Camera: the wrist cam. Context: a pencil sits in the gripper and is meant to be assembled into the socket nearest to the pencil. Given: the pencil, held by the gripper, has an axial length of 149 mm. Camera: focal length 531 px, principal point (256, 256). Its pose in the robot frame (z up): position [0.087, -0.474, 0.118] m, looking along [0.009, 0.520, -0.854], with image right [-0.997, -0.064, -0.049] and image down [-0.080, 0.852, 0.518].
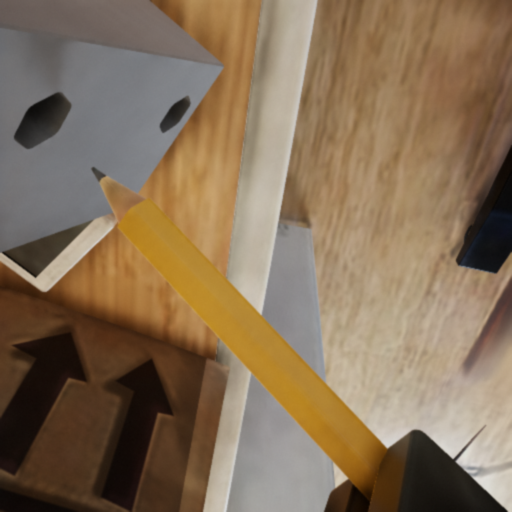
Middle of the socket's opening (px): (43, 121)
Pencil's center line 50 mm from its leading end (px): (293, 384)
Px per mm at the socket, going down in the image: 6.0
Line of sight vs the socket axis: 62°
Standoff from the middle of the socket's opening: 9.8 mm
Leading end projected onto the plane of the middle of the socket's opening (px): (50, 130)
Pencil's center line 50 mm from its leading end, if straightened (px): (310, 361)
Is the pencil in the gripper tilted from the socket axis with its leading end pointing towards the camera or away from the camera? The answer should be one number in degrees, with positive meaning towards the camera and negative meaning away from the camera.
-7
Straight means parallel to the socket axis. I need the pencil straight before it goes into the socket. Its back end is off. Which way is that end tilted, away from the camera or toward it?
Toward the camera.
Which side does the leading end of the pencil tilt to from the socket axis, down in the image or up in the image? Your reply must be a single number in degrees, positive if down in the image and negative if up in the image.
-5
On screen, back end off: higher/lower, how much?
Lower, 5°
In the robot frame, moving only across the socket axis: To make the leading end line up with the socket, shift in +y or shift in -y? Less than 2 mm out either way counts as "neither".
-y
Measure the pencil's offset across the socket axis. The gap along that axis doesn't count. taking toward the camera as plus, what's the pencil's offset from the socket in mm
-3.9 mm
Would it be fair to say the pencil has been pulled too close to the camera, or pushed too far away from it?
pushed
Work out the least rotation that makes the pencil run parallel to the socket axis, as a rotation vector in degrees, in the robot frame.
[-4, -7, 1]
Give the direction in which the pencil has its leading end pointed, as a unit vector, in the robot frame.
[0.74, -0.47, -0.48]
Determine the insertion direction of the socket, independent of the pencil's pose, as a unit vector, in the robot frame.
[0.80, -0.49, -0.34]
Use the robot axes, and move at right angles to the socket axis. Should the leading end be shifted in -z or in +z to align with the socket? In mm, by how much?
+z, 3.0 mm
